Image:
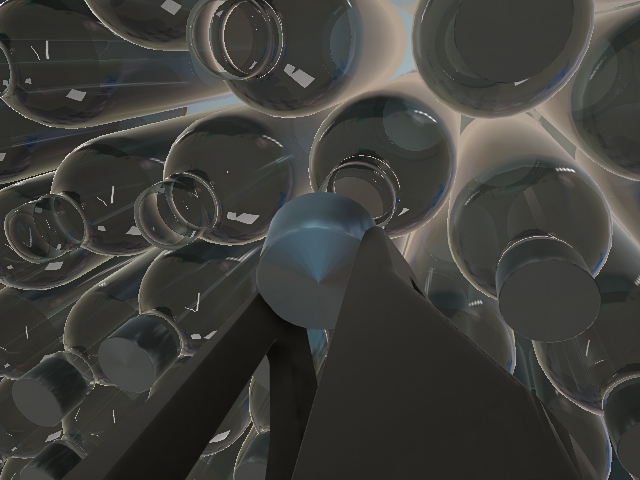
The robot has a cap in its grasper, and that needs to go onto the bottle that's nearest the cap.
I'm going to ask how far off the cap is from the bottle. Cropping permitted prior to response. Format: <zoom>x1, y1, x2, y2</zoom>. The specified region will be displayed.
<zoom>230, 90, 460, 320</zoom>
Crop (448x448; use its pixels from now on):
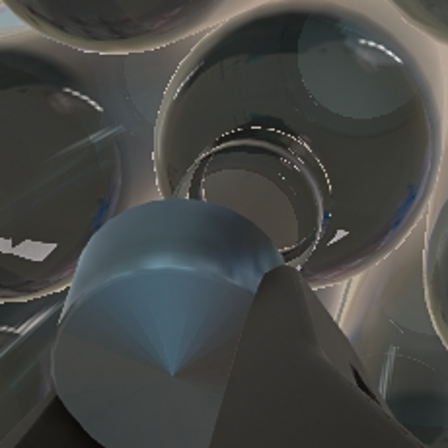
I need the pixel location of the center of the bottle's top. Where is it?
(237, 229)
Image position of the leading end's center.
(182, 297)
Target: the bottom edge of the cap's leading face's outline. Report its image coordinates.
(182, 385)
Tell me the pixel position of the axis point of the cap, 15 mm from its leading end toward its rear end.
(173, 365)
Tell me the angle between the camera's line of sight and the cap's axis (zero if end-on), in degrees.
32°
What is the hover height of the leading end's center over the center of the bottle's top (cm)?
3.6 cm
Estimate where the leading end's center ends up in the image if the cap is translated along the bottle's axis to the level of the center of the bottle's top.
(241, 216)
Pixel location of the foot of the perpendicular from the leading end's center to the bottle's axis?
(177, 313)
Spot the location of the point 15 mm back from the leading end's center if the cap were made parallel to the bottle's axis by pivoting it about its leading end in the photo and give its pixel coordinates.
(146, 345)
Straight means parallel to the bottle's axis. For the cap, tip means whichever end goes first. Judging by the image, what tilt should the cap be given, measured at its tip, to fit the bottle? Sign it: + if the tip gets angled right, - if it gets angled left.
12°
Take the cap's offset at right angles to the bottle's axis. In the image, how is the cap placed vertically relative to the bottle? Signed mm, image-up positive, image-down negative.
+2 mm
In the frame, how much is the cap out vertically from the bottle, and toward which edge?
2 mm, toward the top edge
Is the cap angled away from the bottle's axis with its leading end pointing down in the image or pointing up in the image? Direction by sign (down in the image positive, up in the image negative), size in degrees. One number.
-9
